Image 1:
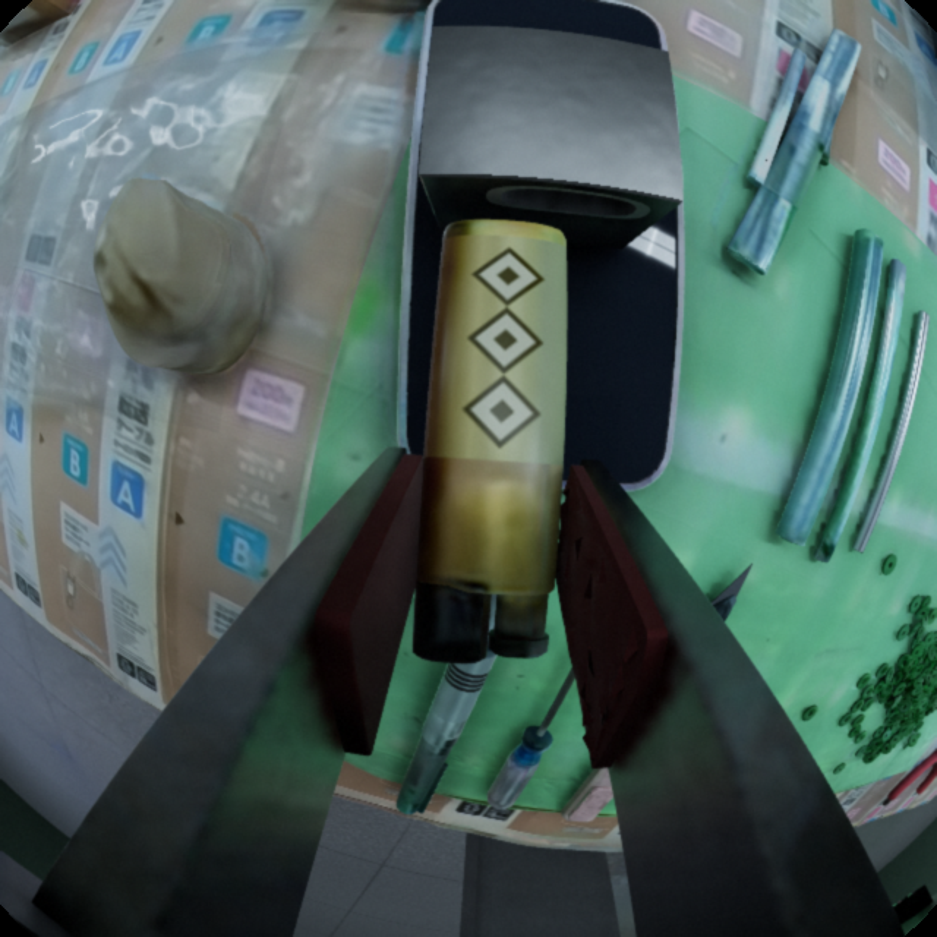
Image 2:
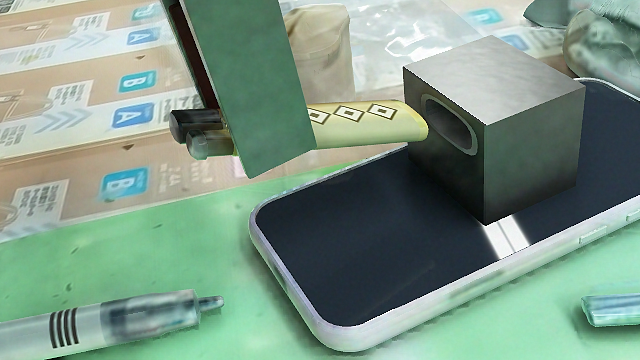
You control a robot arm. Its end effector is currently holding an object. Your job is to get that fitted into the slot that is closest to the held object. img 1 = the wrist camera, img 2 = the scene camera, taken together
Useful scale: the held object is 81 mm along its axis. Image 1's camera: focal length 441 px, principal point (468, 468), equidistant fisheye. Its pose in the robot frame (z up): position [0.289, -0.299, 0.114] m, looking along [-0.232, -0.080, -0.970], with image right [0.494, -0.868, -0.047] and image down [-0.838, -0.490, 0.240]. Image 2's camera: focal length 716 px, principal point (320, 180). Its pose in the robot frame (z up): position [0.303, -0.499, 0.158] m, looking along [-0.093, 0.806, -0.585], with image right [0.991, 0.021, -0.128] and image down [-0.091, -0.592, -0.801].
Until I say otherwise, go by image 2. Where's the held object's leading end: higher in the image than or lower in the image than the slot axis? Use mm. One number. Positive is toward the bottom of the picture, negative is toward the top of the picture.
-5.9
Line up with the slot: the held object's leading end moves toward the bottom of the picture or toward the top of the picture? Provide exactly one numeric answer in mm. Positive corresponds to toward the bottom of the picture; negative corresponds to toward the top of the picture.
+5.9
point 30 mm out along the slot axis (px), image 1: (564, 347)
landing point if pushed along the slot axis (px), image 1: (506, 200)
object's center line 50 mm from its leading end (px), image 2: (276, 128)
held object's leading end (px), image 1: (505, 230)
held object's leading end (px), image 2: (410, 119)
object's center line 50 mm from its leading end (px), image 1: (491, 484)
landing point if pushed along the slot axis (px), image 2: (427, 112)
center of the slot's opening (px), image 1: (569, 202)
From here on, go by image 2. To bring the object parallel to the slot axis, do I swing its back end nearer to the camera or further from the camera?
further
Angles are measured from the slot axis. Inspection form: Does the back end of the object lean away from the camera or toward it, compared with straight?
The back end leans 10° toward the camera.
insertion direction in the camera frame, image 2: [0.89, -0.35, 0.28]
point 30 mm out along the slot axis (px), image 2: (368, 154)
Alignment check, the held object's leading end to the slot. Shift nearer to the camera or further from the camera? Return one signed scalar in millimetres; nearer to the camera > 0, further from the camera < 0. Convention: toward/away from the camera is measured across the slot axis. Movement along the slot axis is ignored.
+11.1
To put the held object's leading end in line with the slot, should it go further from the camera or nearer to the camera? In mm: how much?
nearer, 11.1 mm
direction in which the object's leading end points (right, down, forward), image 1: [0.06, -1.00, 0.05]
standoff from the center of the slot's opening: 6.7 mm
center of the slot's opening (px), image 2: (447, 123)
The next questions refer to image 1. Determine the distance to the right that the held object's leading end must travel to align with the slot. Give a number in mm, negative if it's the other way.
+12.5
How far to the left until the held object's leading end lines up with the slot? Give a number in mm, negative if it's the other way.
-12.5
